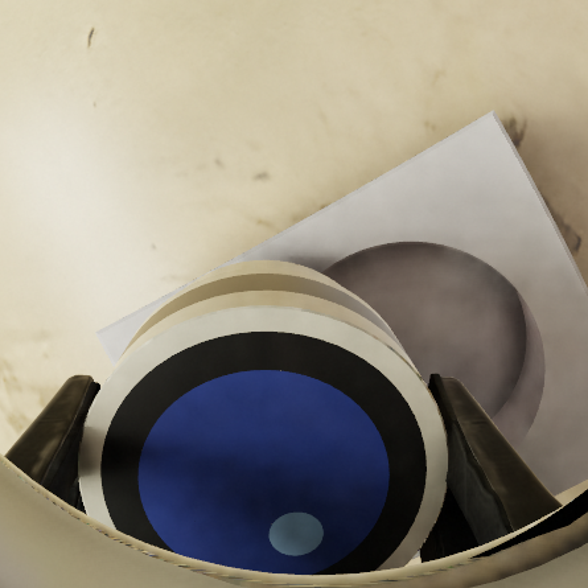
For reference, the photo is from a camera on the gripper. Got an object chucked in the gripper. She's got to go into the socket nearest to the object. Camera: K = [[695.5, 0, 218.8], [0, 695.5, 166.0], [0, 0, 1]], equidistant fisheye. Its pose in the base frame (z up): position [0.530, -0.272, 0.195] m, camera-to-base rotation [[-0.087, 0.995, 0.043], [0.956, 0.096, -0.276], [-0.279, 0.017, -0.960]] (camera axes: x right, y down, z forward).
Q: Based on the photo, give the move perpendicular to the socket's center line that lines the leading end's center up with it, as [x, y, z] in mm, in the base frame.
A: [-0.2, 29.3, 0.0]
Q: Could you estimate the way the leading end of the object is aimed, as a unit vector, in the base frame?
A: [-0.02, -0.22, -0.97]
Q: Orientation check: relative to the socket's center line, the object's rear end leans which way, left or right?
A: right
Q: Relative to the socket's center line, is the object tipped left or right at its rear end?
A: right
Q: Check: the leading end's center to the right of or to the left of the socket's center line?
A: left
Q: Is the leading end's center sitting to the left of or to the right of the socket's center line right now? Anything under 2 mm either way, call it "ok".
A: left
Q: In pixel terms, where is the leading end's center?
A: (263, 376)
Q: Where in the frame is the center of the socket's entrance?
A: (407, 379)
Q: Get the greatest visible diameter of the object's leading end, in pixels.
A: 237
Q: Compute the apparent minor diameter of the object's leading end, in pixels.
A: 218
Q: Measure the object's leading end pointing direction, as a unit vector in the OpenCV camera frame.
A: [0.06, -0.05, 1.00]
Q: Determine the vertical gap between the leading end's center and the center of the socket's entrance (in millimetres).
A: 10
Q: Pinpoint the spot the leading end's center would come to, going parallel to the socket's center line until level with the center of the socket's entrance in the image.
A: (274, 361)
